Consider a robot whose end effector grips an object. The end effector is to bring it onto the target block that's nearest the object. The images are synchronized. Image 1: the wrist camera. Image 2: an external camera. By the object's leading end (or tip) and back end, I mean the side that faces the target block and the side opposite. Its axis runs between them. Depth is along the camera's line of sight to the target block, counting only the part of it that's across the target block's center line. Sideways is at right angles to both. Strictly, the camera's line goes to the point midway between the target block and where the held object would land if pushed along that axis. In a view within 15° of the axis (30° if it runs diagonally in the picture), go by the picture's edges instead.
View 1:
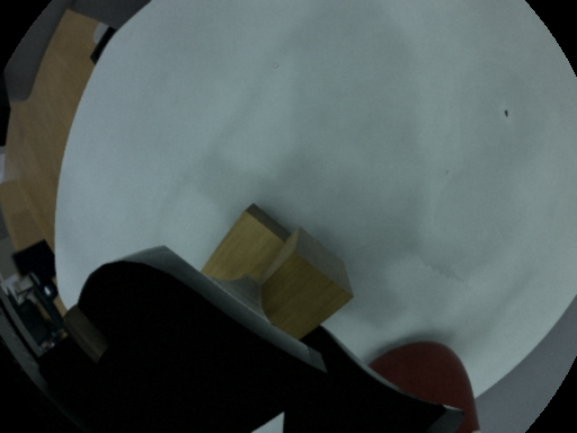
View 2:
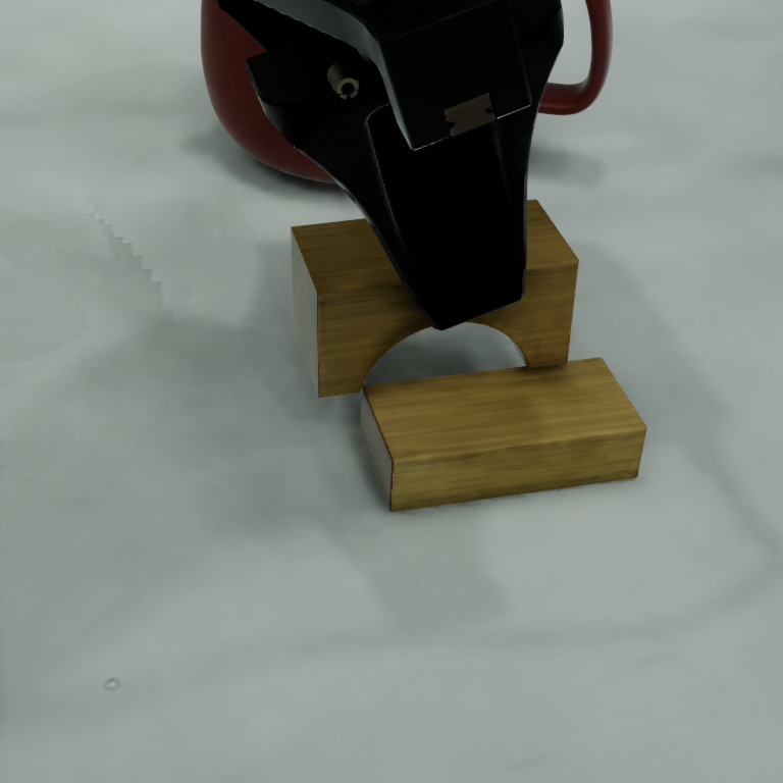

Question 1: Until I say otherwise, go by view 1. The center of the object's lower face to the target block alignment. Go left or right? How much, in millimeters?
26.2 mm left

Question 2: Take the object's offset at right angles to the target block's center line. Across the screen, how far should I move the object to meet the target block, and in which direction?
26.2 mm to the left

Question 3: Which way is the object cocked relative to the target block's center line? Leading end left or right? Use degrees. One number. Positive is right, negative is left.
-1

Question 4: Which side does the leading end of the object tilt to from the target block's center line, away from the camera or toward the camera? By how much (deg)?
1 deg away
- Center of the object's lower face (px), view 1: (284, 284)
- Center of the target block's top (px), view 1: (235, 267)
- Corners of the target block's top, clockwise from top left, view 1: (244, 208), (292, 246), (229, 311), (192, 282)
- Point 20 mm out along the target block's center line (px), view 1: (220, 289)
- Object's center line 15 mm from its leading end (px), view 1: (280, 302)
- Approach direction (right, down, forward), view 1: [0.12, -0.29, 0.95]
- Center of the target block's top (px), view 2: (503, 405)
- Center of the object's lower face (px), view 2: (428, 345)
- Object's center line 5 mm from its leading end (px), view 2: (429, 327)
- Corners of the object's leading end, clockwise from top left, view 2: (292, 327), (526, 297), (568, 364), (319, 399)
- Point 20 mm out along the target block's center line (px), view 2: (511, 330)
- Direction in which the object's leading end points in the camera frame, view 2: [-0.02, 0.80, 0.60]
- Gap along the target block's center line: 0.9 mm
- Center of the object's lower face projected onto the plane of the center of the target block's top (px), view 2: (428, 348)
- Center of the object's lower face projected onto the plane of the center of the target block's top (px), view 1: (284, 283)
